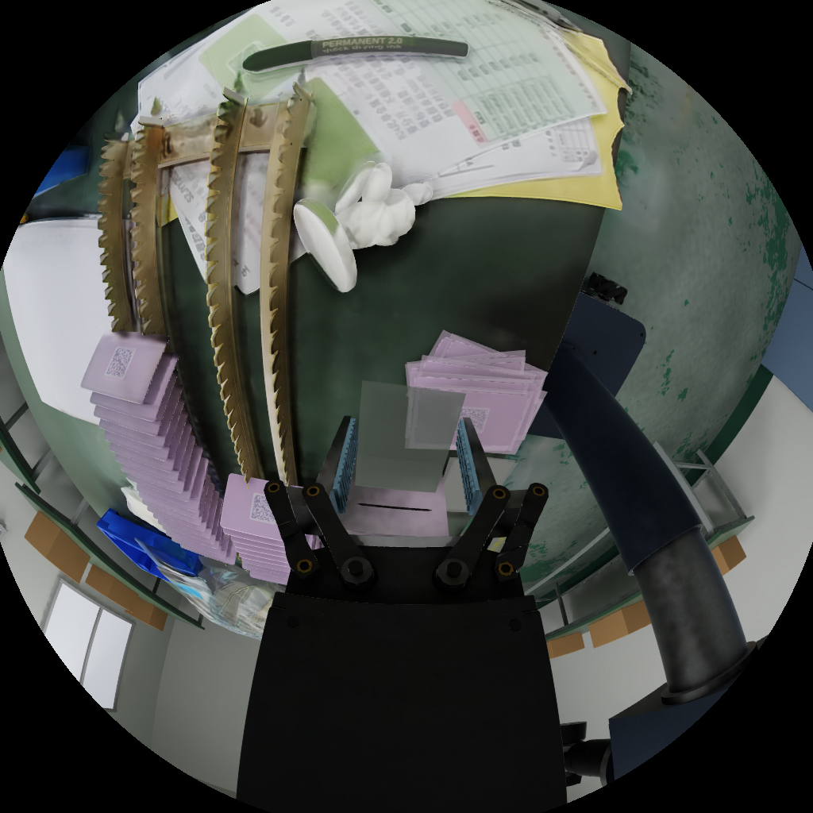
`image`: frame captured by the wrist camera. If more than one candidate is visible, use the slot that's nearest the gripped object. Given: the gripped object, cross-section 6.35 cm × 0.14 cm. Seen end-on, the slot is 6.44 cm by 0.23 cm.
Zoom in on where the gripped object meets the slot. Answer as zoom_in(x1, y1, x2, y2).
zoom_in(320, 340, 540, 560)
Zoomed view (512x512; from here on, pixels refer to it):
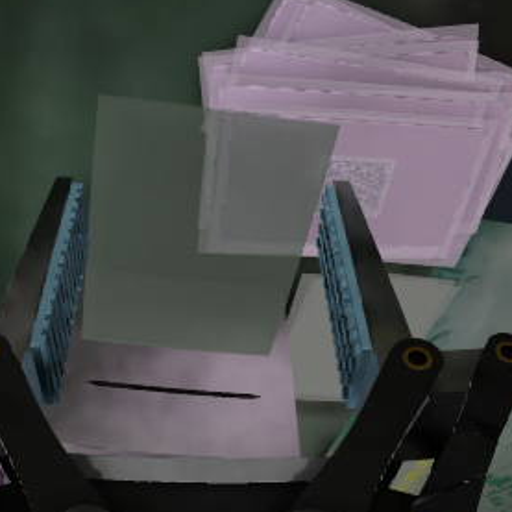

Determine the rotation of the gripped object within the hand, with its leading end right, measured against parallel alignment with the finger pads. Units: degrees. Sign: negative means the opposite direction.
-8

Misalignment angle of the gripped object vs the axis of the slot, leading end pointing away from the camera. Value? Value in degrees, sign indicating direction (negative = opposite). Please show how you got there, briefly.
If it were straight, the gripped object would be seen about 38° from end-on
It's seen about 42° from end-on
Its tail end leans 42 - 38 = 4° away from the camera, so its leading end points toward the camera
Final answer: -4
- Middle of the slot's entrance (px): [174, 390]
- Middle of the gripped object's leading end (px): [176, 348]
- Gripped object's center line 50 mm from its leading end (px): [198, 234]
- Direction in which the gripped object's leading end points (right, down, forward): [-0.15, 0.84, 0.52]
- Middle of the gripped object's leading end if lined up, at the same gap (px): [183, 350]
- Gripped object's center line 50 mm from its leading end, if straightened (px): [197, 243]
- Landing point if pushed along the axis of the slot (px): [168, 389]
